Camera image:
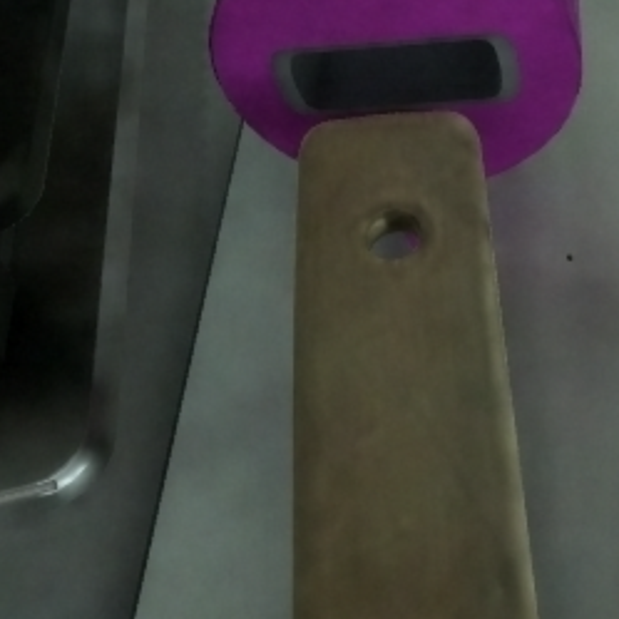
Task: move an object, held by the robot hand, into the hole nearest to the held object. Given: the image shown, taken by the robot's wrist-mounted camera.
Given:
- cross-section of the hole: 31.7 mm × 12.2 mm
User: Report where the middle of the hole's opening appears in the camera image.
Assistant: (396, 76)
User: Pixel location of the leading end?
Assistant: (389, 121)
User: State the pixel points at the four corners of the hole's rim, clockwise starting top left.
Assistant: (283, 54), (495, 38), (505, 97), (306, 111)
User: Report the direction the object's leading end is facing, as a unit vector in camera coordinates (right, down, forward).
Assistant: [-0.09, -0.84, 0.54]
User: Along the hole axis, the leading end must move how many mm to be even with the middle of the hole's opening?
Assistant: 9.2 mm
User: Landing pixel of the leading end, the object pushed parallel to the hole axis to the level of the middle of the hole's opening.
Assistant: (395, 76)
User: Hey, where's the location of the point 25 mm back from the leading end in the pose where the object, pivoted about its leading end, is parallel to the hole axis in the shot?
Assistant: (369, 266)
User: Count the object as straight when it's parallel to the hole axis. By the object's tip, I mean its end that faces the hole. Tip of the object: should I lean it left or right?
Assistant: Right.
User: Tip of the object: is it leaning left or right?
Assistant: Left.
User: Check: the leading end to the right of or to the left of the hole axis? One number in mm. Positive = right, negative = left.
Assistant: -0.2
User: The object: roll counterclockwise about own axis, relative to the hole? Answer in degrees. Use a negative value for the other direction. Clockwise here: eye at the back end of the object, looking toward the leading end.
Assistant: -7
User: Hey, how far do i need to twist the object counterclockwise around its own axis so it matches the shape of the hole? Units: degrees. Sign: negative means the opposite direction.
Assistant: +7
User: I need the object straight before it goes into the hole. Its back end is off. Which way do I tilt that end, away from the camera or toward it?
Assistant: Toward the camera.
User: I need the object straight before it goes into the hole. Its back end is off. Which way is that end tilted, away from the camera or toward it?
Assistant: Away from the camera.
